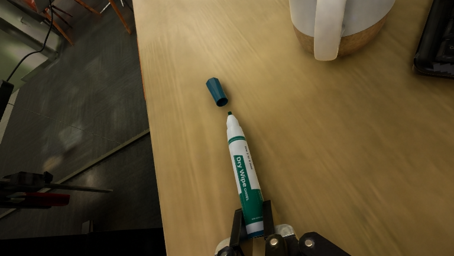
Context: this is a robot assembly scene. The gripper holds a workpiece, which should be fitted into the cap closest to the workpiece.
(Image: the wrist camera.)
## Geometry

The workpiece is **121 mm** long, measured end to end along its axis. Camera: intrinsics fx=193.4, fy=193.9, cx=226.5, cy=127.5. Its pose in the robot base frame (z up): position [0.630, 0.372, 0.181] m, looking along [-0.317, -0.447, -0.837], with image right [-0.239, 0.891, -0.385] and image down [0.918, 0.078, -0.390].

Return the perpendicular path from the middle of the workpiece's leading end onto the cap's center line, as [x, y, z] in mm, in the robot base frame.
[1.8, -2.3, -1.9]
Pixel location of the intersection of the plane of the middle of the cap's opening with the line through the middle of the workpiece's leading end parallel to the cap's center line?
[223, 100]
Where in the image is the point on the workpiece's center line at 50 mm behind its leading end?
[239, 152]
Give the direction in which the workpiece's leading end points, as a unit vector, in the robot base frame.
[-0.88, -0.48, -0.07]
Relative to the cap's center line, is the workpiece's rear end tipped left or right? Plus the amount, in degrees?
left, 10°
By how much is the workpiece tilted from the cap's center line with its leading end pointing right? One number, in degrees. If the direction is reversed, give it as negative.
+10
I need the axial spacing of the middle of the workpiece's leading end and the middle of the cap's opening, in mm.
18.2 mm
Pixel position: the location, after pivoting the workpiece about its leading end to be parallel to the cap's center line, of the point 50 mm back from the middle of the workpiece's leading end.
[249, 149]
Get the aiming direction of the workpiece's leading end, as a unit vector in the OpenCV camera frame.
[-0.19, -0.81, 0.55]
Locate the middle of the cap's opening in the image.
[222, 102]
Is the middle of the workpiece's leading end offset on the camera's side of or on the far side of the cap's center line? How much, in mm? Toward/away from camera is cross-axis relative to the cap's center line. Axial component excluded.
camera's side, 2.3 mm
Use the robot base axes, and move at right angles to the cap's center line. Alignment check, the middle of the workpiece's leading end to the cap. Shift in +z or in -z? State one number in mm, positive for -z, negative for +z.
+1.9
